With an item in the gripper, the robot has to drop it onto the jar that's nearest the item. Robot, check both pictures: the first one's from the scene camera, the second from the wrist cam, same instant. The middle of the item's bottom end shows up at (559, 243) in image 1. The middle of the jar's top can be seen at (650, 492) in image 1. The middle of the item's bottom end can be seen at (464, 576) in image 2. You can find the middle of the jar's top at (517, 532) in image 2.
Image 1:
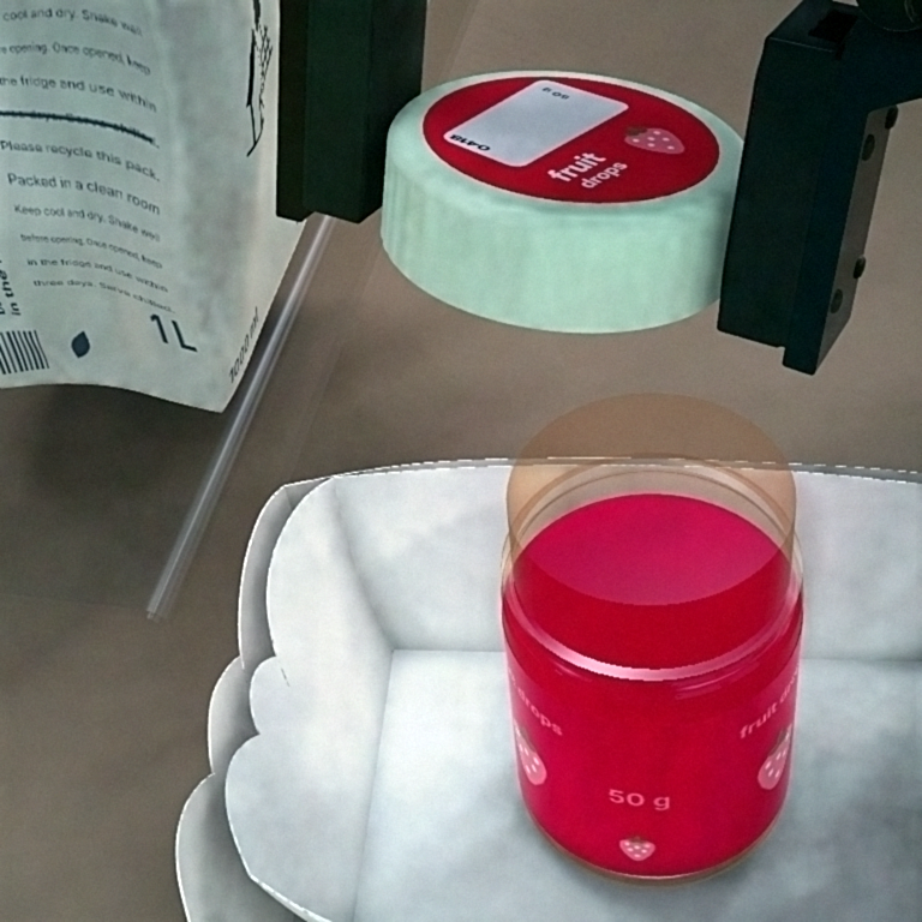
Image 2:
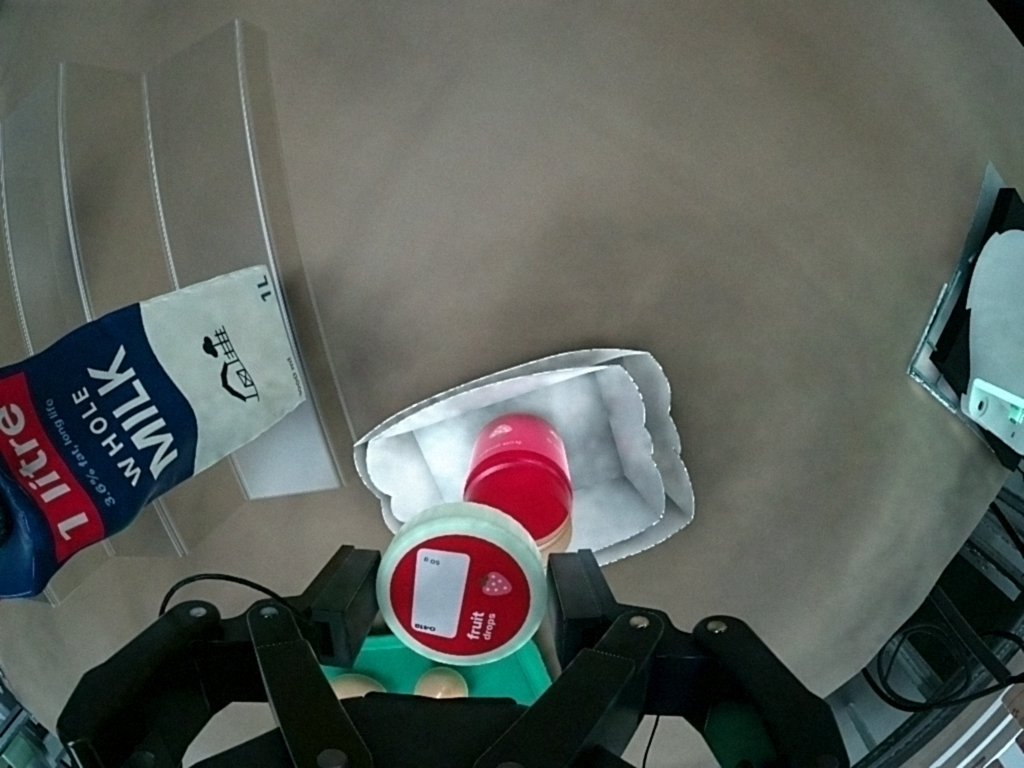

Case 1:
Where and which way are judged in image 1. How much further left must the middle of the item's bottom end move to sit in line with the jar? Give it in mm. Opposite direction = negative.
-13.4

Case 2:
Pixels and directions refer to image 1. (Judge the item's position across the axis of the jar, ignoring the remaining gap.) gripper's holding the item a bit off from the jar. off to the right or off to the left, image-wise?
to the left

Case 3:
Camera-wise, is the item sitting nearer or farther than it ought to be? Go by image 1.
farther

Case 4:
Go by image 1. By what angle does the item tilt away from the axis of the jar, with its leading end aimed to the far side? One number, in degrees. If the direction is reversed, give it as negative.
-12

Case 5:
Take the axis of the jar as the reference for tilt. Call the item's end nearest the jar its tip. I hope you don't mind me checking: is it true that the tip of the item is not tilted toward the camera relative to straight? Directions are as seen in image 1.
No

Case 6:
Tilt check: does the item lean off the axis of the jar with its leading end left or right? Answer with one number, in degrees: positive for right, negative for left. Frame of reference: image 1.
-8

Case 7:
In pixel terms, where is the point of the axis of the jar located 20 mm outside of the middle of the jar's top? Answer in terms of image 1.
(650, 405)

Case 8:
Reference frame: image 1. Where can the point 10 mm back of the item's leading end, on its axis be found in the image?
(566, 184)

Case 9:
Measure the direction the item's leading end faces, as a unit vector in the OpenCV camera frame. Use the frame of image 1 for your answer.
[-0.07, 0.83, 0.56]

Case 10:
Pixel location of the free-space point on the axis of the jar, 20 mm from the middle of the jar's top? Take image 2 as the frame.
(516, 561)

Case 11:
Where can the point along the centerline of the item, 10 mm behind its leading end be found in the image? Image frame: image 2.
(461, 588)

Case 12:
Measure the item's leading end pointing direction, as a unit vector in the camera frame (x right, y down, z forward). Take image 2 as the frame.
[-0.03, -0.04, 1.00]

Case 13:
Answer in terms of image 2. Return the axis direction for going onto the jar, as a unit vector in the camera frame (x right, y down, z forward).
[0.02, -0.29, 0.96]

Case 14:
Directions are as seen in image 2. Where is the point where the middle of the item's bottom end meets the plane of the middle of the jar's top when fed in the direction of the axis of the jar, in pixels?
(473, 514)

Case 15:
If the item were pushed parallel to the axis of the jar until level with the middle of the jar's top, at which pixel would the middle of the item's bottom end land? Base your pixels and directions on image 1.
(568, 428)

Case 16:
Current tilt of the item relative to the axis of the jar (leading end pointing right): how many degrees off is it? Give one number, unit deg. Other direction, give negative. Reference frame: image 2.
-1

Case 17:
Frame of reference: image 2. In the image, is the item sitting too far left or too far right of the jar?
Left

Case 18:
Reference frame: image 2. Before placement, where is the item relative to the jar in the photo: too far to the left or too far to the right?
It's too far to the left.

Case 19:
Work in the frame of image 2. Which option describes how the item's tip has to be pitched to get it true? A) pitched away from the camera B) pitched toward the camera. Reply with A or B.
B

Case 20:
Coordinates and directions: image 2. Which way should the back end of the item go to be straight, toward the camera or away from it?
Away from the camera, by 15°.
